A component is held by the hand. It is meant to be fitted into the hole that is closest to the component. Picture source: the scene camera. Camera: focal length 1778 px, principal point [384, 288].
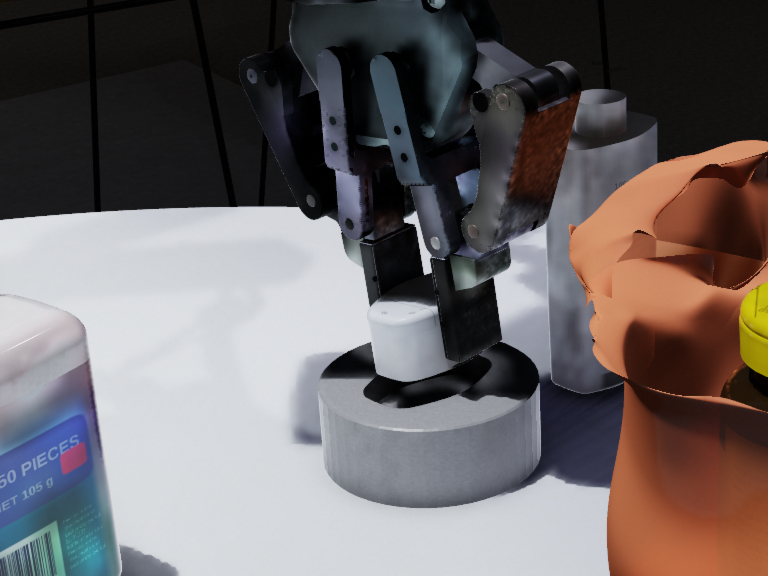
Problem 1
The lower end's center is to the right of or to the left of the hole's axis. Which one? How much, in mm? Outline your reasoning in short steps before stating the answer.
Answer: Lower end at [436, 352], hole at [428, 377]
Gap along the axis ≈ 9.3 mm
Pushed straight in, it lands at [438, 376]
Its miss has a component of 10.0 px to the right
Scale that way ≈ 2.9 px/mm
Offset = 10.0 / 2.9 = 3.4 mm
Answer: Right, 3.4 mm

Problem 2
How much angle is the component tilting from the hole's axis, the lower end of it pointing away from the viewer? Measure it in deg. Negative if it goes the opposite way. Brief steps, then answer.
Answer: Lower end at [436, 352]
20 mm back along its center line: [428, 298]
If it were straight, that would be at [434, 299]
The difference has a component of 0.6 px away from the viewer
At about 1.19 px/mm, that's 0.6 / 1.19 = 0.5 mm
Its top leans asin(0.5 / 20) = 1° that way, so its lower end points toward the viewer
Answer: -1

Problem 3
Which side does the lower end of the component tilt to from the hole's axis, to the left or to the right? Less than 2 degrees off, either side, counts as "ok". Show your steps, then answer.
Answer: Lower end at [436, 352]
20 mm back along its center line: [428, 298]
If it were straight, that would be at [434, 299]
The difference has a component of 5.4 px to the left
At about 2.95 px/mm, that's 5.4 / 2.95 = 1.8 mm
Its top leans asin(1.8 / 20) = 5° that way, so its lower end points to the right
Answer: Right
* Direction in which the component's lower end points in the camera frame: [0.15, 0.92, 0.37]
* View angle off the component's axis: 66 degrees
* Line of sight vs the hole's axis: 64 degrees
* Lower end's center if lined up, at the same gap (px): [426, 353]
